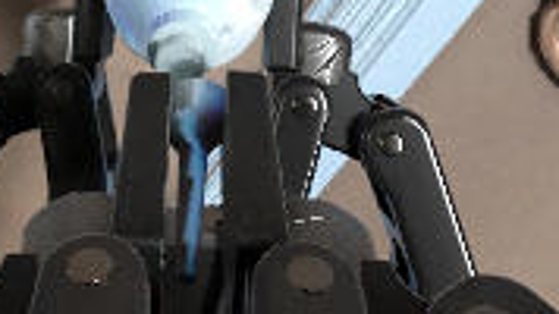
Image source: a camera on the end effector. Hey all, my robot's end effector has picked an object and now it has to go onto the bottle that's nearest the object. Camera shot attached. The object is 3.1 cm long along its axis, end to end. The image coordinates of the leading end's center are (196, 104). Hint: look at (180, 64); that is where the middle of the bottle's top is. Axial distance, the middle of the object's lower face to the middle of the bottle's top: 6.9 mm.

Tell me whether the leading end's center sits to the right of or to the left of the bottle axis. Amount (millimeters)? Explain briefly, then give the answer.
Leading end at (196, 104), bottle at (180, 64)
Gap along the axis ≈ 6.9 mm
Pushed straight on, it lands at (198, 81)
Its miss has a component of 19.2 px to the right
Scale that way ≈ 5.6 px/mm
Offset = 19.2 / 5.6 = 3.4 mm
Answer: Right, 3.4 mm

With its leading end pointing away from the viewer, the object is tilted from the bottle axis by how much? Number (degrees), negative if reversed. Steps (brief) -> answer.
If it were straight, the object would be seen about 37° from end-on
It's seen about 48° from end-on
Its back end leans 48 - 37 = 11° away from the viewer, so its leading end points toward the viewer
Answer: -11

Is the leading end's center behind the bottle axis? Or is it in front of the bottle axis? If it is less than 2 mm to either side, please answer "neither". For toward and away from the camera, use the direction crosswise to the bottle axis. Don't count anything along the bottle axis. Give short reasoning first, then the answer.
Leading end at (196, 104), bottle at (180, 64)
Gap along the axis ≈ 6.9 mm
Pushed straight on, it lands at (198, 81)
Its miss has a component of 14.6 px away from the viewer
Scale that way ≈ 4.69 px/mm
Offset = 14.6 / 4.69 = 3.1 mm
Answer: Behind
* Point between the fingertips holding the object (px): (196, 120)
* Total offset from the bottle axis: 4.6 mm
